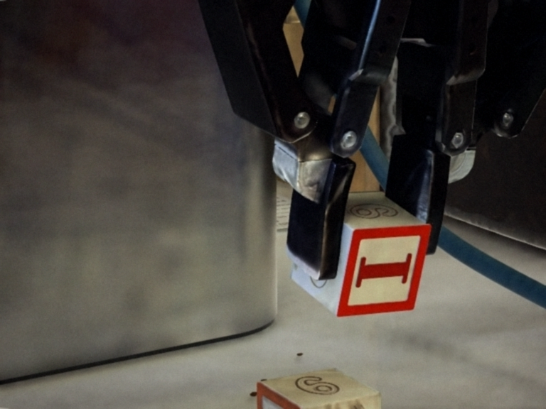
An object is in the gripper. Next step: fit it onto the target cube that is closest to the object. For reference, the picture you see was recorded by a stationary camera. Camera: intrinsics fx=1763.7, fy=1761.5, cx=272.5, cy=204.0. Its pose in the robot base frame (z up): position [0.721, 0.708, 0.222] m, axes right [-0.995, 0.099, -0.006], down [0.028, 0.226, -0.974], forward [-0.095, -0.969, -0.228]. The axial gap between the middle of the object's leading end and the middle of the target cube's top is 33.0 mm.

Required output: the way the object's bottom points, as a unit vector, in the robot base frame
[0.14, -0.13, -0.98]
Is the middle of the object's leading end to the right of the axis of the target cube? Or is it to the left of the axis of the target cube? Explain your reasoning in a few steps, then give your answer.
Bottom at [351, 294], target cube at [318, 386]
Gap along the axis ≈ 33.0 mm
Pushed straight on, it lands at [350, 391]
Its miss has a component of 32.3 px right
Scale that way ≈ 3.06 px/mm
Offset = 32.3 / 3.06 = 10.6 mm
Final answer: right
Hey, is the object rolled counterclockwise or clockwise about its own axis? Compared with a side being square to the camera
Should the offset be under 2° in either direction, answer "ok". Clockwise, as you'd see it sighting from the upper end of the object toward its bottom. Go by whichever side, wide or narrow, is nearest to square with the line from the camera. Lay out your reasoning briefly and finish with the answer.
Across its bottom, its midline runs from [311, 297] to [389, 291]
Square to the camera, that would run from [305, 286] to [396, 302]
So it's rolled about 35° counterclockwise
Final answer: counterclockwise
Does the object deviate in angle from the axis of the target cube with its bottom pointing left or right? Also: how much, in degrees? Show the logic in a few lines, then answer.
Bottom at [351, 294]
20 mm back along its center line: [361, 236]
If it were straight, that would be at [351, 234]
The difference has a component of 10.0 px right
At about 3.14 px/mm, that's 10.0 / 3.14 = 3.2 mm
Its upper end leans asin(3.2 / 20) = 9° that way, so its bottom points left
Final answer: 9° left
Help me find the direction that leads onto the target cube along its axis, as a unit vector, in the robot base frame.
[0.00, 0.00, -1.00]
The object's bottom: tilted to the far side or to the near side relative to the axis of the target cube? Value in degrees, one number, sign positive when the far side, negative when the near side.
6
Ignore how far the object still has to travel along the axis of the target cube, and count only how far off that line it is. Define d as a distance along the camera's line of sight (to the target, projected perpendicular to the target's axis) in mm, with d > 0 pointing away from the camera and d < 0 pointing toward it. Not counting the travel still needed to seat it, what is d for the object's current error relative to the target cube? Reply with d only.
-4.5
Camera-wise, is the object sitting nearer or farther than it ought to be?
nearer
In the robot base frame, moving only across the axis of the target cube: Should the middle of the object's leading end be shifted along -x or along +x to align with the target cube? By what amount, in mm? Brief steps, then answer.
Move right ≈ -10.6 mm, along [-0.99, 0.13, 0.00]
Move to the far side ≈ 4.5 mm, along [-0.13, -0.99, 0.00]
x: -10.6 × -0.99 + 4.5 × -0.13 = 9.9 mm
Final answer: 9.9 mm +x
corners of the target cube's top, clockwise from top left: [255, 380], [334, 366], [382, 392], [300, 408]
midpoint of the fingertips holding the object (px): [359, 259]
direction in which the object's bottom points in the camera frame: [-0.15, 0.93, 0.33]
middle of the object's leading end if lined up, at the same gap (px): [318, 290]
